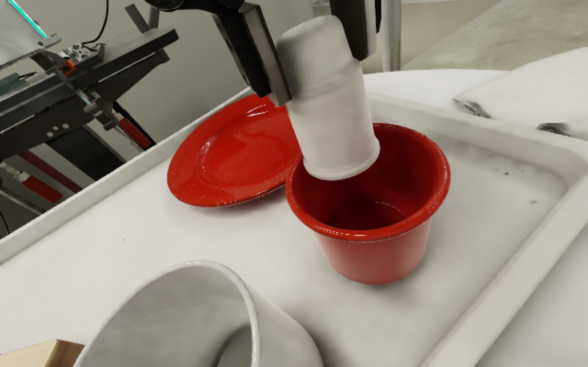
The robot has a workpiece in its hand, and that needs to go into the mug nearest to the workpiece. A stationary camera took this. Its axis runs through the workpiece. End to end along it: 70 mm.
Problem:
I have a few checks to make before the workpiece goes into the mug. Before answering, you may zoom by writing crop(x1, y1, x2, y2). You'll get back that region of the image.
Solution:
crop(210, 0, 500, 290)
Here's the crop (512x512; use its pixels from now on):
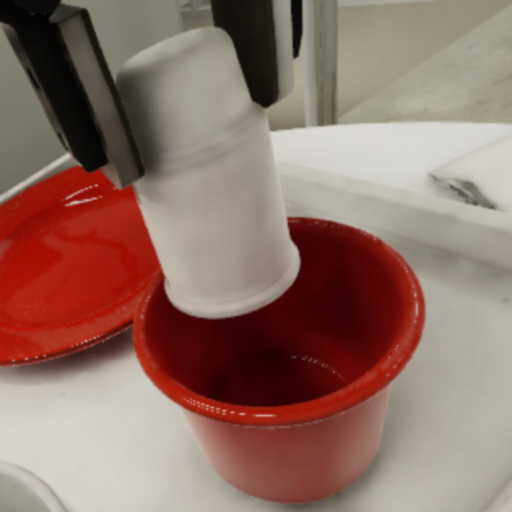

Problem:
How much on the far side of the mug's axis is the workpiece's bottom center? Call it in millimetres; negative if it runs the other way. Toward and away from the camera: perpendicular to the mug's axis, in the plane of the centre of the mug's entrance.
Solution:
10

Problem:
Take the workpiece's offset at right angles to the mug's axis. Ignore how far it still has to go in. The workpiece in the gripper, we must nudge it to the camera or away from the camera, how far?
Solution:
To the camera, 10 mm.

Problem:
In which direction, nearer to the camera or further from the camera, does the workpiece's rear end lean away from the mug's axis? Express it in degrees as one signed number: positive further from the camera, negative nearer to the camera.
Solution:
3.6

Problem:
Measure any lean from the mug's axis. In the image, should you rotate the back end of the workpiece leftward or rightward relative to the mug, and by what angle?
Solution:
Rightward, 2.0°

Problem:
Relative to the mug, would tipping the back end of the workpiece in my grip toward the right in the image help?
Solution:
Yes

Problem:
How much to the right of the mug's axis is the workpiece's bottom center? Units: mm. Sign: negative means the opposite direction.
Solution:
-9
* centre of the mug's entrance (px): (262, 298)
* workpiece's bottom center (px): (229, 273)
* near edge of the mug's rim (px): (287, 405)
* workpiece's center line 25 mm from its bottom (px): (212, 210)

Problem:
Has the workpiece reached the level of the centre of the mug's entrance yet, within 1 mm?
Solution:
no
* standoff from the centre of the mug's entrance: 5 mm
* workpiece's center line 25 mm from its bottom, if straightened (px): (215, 212)
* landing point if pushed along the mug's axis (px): (232, 285)
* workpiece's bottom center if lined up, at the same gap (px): (259, 286)
